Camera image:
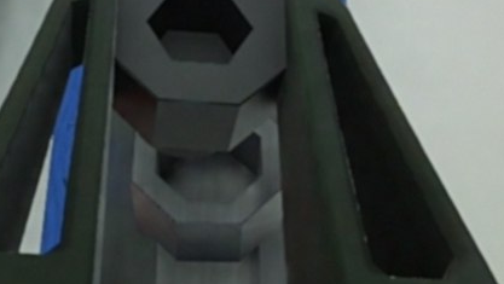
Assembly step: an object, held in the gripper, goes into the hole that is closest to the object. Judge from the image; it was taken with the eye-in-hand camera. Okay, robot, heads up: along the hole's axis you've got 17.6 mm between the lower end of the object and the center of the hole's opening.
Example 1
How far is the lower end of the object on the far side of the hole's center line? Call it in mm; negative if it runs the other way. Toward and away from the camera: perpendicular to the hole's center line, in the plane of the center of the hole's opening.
-3.1
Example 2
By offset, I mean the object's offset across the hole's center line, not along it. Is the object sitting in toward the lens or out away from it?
in
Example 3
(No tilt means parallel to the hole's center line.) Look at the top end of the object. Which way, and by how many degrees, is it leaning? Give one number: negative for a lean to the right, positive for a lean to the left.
-6°
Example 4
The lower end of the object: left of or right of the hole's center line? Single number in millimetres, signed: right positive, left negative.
-3.9
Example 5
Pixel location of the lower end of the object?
[184, 111]
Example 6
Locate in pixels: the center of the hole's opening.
[208, 154]
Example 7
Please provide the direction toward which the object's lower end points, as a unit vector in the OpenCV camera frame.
[-0.04, 0.56, 0.83]
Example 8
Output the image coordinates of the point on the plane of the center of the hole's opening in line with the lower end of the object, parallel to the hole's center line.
[185, 170]
